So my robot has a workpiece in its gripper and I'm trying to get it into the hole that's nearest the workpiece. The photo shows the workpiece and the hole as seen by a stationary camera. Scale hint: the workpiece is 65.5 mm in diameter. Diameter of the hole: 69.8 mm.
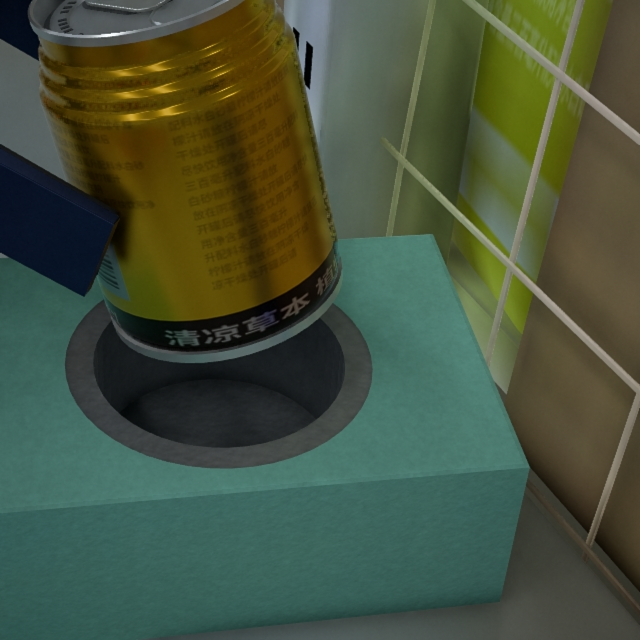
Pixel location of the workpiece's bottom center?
(227, 292)
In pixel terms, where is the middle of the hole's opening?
(220, 360)
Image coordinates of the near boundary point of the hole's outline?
(216, 447)
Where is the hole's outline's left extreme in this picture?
(93, 355)
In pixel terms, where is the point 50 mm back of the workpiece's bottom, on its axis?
(185, 132)
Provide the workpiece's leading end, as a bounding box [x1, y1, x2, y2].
[112, 229, 342, 362]
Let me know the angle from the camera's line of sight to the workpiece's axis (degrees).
58 degrees
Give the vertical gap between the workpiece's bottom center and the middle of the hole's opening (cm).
1.69 cm
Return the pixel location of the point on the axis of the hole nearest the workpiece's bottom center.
(221, 313)
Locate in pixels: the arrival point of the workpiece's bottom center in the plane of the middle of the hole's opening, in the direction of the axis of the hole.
(225, 339)
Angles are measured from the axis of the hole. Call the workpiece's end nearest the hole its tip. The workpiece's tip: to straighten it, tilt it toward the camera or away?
Away, by 5°.
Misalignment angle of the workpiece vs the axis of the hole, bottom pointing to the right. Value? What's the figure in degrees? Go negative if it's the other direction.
15
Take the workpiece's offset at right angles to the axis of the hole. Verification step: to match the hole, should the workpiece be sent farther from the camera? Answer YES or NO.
NO
